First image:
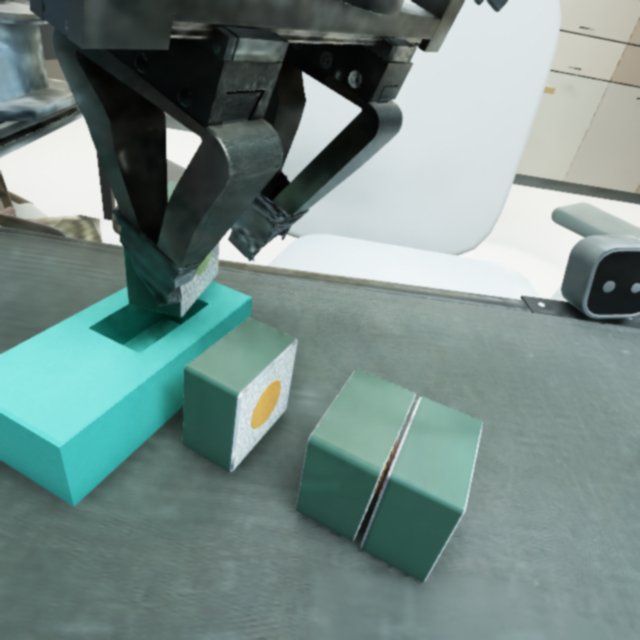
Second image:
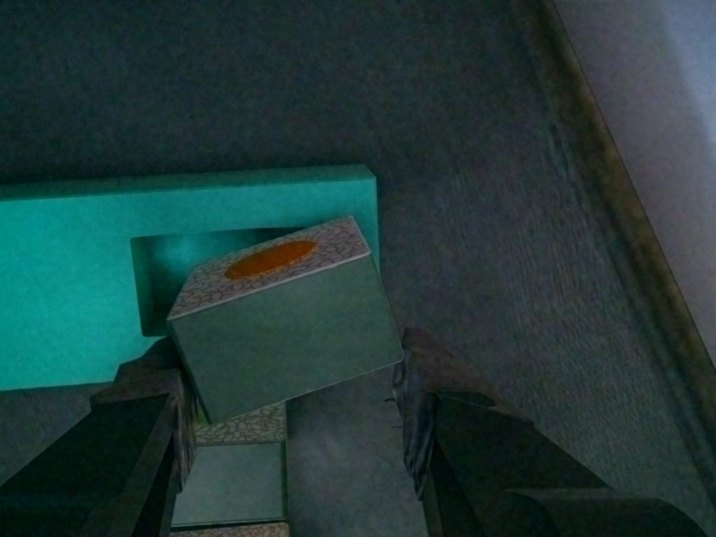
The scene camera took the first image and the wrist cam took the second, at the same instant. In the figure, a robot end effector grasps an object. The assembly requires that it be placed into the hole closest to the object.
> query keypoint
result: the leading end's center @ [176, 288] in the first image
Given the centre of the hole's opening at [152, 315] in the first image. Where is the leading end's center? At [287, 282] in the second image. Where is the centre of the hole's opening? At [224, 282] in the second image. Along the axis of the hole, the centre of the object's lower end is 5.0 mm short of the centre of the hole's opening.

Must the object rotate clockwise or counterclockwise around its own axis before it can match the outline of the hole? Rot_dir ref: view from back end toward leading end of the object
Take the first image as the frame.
Clockwise

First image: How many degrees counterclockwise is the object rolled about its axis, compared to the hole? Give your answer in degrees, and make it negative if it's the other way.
15
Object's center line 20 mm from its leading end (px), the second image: [288, 310]
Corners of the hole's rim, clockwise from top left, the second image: [129, 236], [307, 224], [313, 325], [142, 338]

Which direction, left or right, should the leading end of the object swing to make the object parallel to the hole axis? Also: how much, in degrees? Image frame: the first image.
1° right
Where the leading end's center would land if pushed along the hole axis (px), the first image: [177, 299]
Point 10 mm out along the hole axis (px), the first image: [151, 293]
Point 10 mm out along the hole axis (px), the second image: [220, 294]

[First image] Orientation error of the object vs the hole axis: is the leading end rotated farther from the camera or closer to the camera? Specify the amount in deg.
0°
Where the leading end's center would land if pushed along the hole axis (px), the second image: [286, 276]

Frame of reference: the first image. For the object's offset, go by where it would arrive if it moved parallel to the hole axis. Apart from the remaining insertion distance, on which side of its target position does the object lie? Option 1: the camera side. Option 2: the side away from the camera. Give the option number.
2

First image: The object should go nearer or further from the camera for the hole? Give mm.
Nearer, 10.8 mm.

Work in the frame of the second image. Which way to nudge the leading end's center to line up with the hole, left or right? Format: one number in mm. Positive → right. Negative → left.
-13.8
